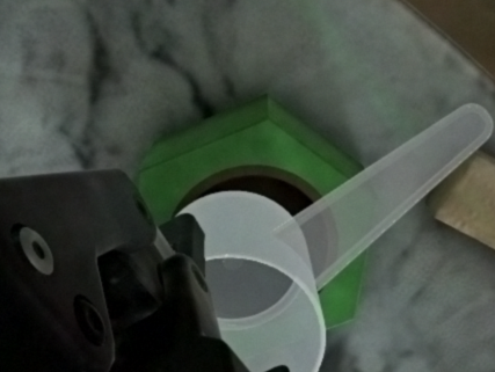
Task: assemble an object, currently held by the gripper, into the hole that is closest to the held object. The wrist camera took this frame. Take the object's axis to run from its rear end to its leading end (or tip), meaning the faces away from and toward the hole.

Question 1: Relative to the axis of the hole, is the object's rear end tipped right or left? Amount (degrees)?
Right, 0.6°
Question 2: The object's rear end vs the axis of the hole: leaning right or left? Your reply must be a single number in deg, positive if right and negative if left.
0.6
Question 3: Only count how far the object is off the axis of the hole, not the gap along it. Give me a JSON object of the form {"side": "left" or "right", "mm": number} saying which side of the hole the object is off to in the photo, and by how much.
{"side": "left", "mm": 5.4}
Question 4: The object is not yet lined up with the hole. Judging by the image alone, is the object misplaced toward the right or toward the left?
Toward the left
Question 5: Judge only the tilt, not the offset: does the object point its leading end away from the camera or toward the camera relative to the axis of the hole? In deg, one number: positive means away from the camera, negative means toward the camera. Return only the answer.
0.2
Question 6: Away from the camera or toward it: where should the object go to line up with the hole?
Toward it
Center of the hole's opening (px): [251, 249]
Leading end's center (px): [232, 259]
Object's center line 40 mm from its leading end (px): [229, 327]
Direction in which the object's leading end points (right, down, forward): [-0.03, -0.37, 0.93]
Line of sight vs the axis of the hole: 23.8°
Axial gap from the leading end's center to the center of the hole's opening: 3.3 mm
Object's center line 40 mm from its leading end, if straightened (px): [227, 328]
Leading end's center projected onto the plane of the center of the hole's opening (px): [233, 255]
